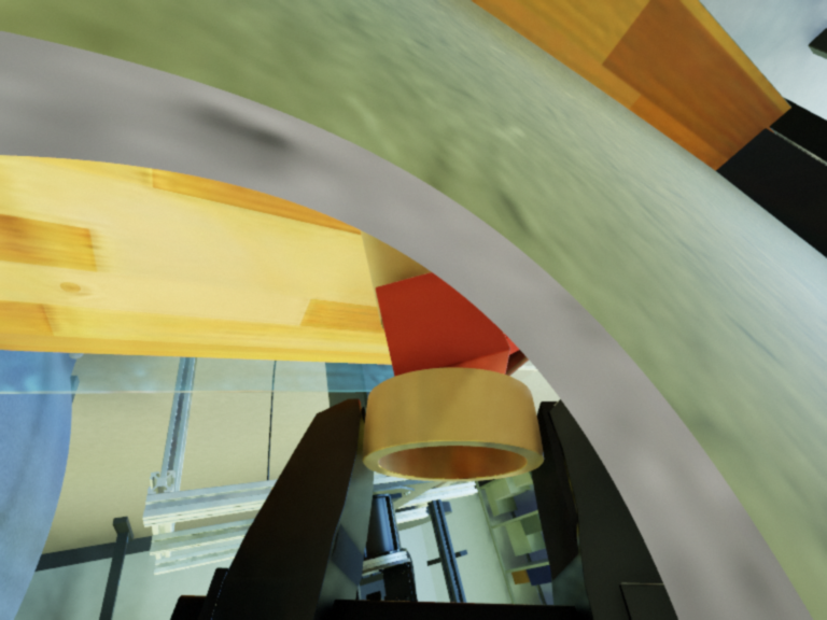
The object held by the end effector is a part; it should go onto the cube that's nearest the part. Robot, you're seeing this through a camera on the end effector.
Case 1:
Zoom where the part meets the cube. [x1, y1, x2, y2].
[240, 240, 520, 520]
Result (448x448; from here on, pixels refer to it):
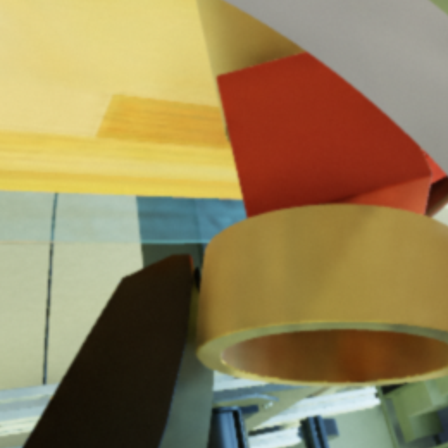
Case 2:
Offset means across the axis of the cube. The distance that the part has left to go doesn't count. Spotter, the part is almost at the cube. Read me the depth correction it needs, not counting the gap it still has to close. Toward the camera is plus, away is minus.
-5.6 mm
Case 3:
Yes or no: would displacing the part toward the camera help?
No
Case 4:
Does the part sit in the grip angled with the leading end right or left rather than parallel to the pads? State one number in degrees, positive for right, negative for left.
0
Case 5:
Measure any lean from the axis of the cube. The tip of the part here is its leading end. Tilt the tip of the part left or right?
Left
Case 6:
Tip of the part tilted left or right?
Right
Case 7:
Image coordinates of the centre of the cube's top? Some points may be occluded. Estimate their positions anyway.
(344, 236)
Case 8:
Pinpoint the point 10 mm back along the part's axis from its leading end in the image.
(336, 325)
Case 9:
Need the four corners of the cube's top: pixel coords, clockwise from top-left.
(247, 225), (435, 173), (420, 245), (273, 286)
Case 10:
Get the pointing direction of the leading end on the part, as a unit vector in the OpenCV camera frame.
[0.01, -0.82, 0.58]
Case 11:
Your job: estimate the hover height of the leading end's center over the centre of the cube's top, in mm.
5.5 mm
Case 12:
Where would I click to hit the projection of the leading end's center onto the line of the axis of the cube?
(354, 266)
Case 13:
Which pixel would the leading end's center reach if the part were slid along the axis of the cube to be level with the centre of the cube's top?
(324, 229)
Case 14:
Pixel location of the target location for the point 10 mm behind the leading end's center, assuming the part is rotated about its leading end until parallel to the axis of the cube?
(352, 323)
